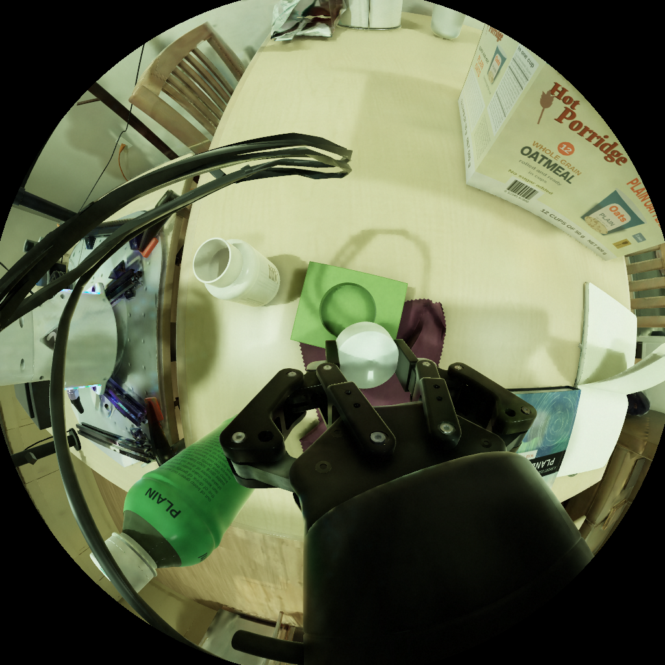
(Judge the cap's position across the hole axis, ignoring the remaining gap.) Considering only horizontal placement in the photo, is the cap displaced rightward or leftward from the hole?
It's displaced rightward.

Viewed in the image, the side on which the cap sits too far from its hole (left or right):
Right

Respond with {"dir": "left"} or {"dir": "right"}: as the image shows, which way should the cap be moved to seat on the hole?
{"dir": "left"}

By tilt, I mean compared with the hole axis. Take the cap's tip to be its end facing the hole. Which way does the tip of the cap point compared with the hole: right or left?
Left

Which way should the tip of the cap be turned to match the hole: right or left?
Right

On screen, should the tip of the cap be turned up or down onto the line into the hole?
down

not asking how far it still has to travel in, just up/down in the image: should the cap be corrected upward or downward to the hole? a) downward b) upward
b

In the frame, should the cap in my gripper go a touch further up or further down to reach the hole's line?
up

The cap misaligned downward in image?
Yes
